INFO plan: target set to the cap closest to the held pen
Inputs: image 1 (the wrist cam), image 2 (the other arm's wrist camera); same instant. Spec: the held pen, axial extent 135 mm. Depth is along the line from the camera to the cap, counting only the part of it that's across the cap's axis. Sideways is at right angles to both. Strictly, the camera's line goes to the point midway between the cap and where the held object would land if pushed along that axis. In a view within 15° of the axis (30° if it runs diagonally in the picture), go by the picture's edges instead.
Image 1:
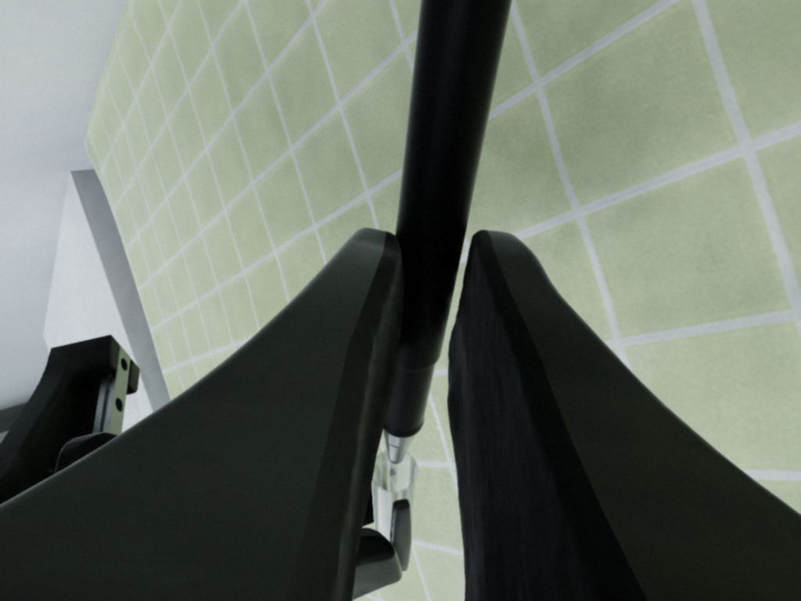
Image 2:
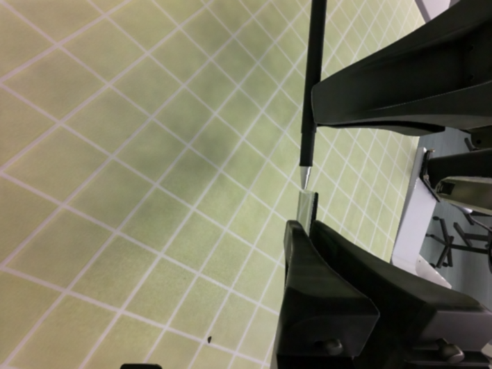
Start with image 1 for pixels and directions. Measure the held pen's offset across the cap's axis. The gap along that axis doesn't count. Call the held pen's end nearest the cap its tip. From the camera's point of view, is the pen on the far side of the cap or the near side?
The far side
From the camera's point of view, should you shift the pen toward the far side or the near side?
The near side
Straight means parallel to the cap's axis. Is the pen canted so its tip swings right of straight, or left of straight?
Left
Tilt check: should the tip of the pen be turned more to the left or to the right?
right
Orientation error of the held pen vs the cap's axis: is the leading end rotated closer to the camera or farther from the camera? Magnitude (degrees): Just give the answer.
1.5° closer
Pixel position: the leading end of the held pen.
[395, 457]
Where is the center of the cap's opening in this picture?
[394, 470]
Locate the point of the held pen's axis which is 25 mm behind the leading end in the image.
[406, 389]
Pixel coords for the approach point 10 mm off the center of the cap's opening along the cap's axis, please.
[394, 447]
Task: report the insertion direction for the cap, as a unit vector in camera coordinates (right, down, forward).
[-0.01, 0.66, 0.75]
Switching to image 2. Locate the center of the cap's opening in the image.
[306, 191]
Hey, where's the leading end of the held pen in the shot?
[303, 189]
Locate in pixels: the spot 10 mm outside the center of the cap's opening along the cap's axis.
[308, 177]
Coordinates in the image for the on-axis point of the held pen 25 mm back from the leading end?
[307, 151]
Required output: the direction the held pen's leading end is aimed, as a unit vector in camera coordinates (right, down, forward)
[-0.03, 0.99, 0.15]
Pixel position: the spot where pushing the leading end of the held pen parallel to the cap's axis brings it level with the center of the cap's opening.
[303, 191]
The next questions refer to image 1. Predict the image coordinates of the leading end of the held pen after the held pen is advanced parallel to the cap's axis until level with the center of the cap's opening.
[395, 461]
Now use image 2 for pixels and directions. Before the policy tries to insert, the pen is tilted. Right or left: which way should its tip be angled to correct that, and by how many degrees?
Left, 2.2 degrees
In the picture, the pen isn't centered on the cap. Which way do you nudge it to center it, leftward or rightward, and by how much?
Rightward, 2.1 mm
